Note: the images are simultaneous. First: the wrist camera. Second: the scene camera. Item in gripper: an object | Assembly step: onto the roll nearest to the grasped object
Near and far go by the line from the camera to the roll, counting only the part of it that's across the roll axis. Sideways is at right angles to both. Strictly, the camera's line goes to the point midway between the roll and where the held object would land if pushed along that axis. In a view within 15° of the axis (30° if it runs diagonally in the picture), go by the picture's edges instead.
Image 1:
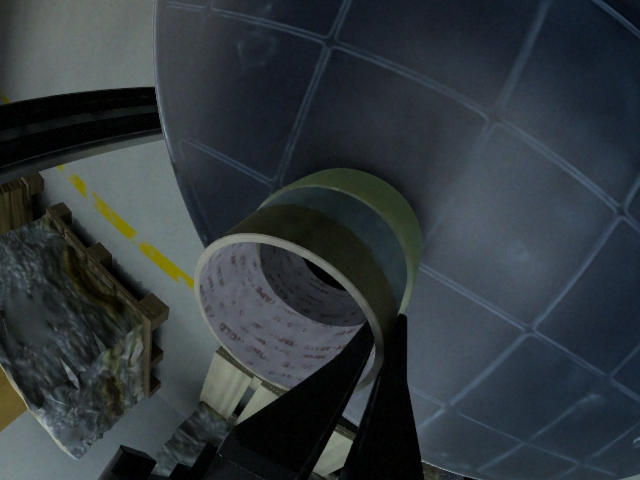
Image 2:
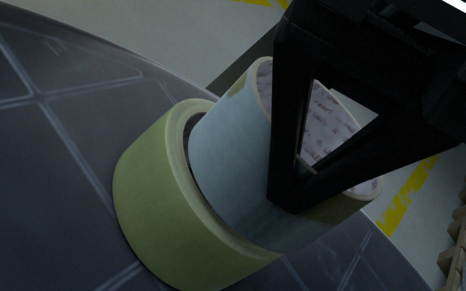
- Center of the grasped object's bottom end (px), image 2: (254, 180)
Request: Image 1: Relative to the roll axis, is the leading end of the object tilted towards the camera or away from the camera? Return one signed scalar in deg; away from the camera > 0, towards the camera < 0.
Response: -5
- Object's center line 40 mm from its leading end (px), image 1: (287, 317)
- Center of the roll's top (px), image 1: (321, 274)
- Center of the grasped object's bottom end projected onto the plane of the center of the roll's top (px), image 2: (247, 185)
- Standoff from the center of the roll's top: 0.0053 m
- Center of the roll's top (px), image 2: (239, 172)
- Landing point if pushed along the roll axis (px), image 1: (326, 262)
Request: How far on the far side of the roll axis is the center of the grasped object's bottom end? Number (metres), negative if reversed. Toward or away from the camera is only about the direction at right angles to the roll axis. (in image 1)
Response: -0.0080
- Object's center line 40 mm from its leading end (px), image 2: (307, 134)
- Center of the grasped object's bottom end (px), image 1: (323, 267)
